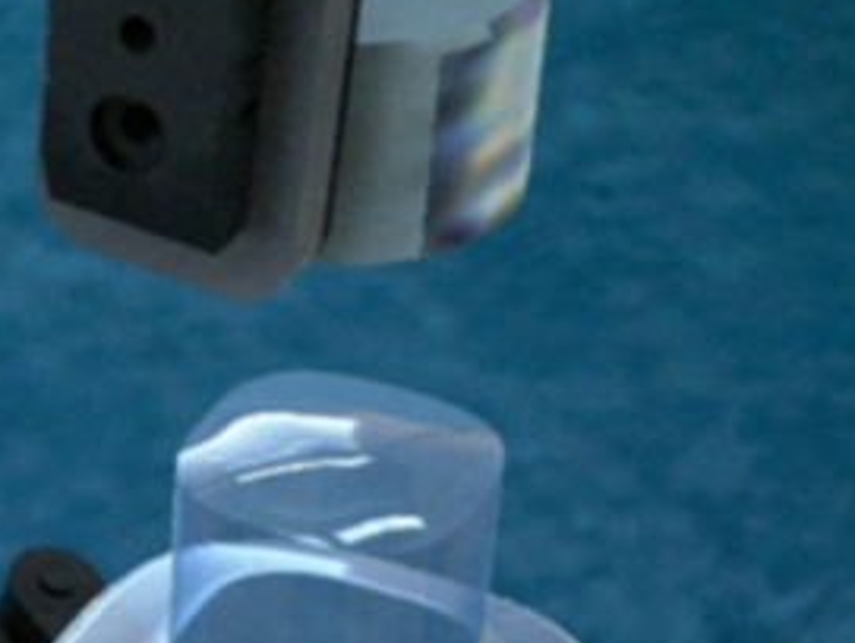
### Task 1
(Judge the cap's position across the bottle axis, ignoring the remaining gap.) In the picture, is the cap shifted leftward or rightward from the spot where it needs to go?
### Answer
It's shifted leftward.

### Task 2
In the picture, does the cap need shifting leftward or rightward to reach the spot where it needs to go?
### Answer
It needs shifting rightward.

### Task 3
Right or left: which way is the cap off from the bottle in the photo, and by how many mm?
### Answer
Left, 4.1 mm
